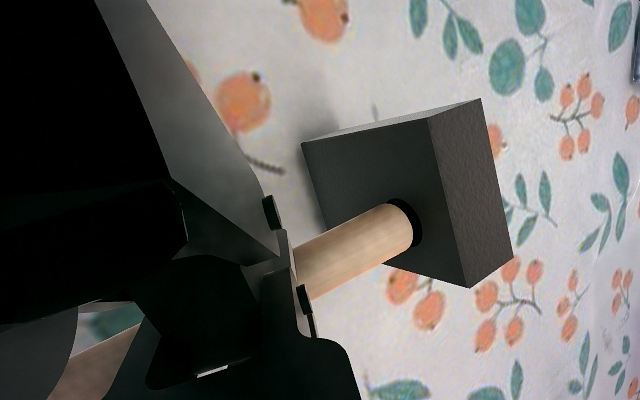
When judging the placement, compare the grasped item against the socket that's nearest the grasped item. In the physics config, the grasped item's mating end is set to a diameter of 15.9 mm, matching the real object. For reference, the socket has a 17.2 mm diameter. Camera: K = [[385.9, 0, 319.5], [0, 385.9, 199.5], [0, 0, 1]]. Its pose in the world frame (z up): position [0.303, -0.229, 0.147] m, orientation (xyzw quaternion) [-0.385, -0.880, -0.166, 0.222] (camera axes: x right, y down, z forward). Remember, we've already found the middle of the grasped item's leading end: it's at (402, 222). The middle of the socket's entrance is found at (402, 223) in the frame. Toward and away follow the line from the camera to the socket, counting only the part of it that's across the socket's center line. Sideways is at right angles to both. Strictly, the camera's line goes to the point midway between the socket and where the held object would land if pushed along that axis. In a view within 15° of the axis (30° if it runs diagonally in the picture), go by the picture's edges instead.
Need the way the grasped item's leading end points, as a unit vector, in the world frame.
[-0.89, 0.44, 0.07]

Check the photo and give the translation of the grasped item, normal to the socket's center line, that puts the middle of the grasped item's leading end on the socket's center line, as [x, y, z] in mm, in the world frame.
[0.8, 1.5, -2.8]

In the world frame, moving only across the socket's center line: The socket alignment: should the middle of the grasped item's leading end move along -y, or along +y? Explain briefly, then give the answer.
Move down in the image ≈ 0.2 mm, along [0.42, 0.78, 0.47]
Move farther from the camera ≈ 3.2 mm, along [0.22, 0.41, -0.88]
y: 0.2 × 0.78 + 3.2 × 0.41 = 1.5 mm
Final answer: +y

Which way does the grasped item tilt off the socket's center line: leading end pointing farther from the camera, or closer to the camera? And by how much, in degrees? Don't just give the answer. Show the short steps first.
If it were straight, the grasped item would be seen about 54° from end-on
It's seen about 58° from end-on
Its back end leans 58 - 54 = 4° farther from the camera, so its leading end points closer to the camera
Final answer: 4° closer

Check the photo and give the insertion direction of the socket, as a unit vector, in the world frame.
[-0.88, 0.48, 0.00]

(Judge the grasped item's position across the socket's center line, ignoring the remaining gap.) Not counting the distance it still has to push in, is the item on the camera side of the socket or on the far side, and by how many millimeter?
On the camera side, 3.2 mm.

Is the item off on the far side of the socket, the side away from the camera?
No

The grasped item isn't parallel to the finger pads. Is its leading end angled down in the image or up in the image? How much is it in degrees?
0°
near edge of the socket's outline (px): (417, 215)
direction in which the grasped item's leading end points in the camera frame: [0.85, -0.37, 0.38]
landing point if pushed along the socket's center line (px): (407, 219)
